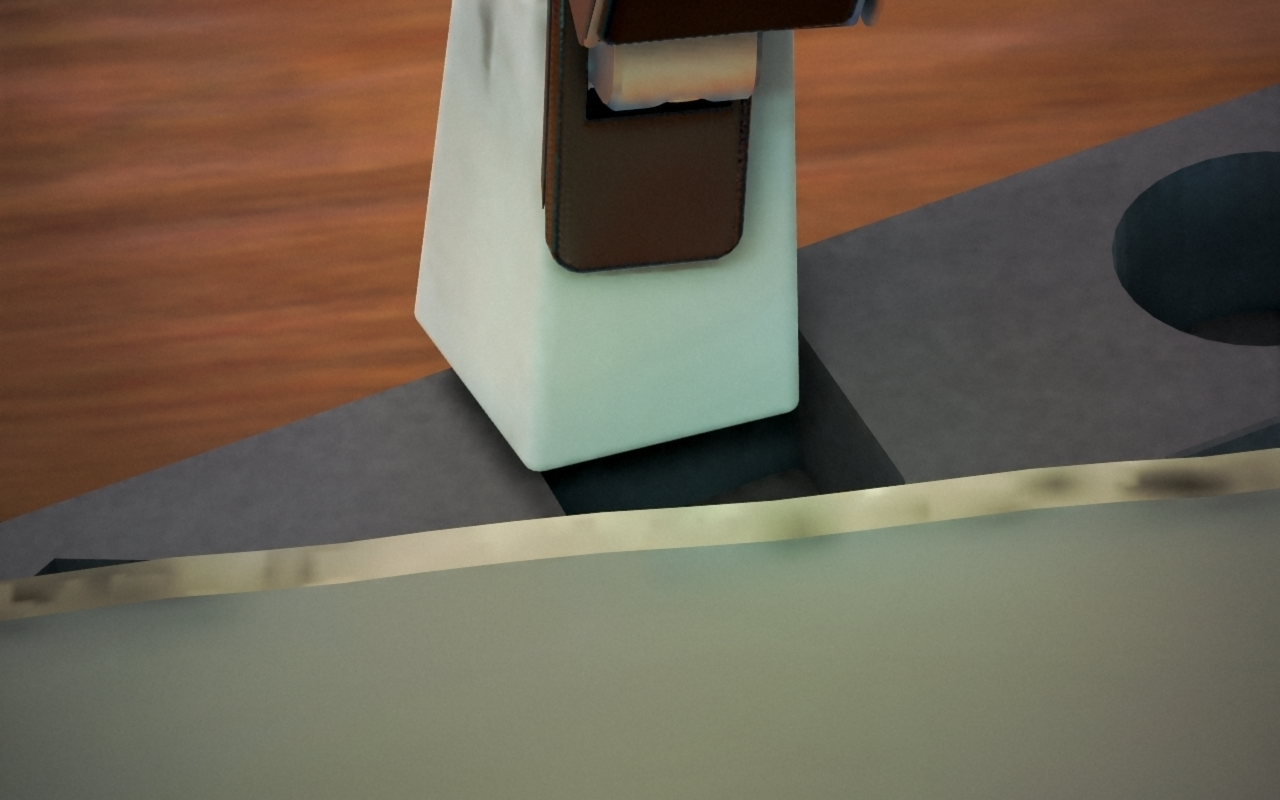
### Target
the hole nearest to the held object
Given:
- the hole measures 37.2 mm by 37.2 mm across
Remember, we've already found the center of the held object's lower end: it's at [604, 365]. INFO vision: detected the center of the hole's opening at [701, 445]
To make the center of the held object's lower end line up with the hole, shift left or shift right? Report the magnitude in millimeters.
Right, 10.1 mm

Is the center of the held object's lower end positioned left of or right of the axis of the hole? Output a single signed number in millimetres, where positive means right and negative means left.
-10.1

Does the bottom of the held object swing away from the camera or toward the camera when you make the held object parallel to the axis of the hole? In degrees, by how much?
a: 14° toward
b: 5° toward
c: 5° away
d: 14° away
c

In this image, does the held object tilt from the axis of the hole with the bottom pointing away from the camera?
No

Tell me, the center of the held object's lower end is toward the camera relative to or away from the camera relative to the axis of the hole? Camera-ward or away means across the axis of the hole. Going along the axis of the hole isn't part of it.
Away

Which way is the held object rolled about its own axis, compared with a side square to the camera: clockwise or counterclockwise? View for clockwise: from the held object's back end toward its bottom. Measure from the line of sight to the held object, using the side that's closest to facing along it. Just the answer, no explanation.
Counterclockwise

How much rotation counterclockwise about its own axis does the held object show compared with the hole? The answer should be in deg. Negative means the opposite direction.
3

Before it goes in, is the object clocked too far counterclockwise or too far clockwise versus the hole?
counterclockwise

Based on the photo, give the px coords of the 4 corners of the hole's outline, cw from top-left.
[498, 404], [782, 306], [910, 487], [614, 594]

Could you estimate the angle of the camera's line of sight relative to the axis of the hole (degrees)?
48°

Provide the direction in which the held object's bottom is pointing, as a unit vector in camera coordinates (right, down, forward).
[-0.05, 0.81, 0.58]

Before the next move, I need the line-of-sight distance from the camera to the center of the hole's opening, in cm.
52.3 cm

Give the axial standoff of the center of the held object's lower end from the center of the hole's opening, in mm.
4.8 mm

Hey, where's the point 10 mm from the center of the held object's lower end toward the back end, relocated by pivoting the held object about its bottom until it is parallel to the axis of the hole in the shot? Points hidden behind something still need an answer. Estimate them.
[594, 300]

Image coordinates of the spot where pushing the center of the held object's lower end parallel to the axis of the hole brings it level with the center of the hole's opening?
[608, 395]

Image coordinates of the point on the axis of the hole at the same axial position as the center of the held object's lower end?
[697, 414]
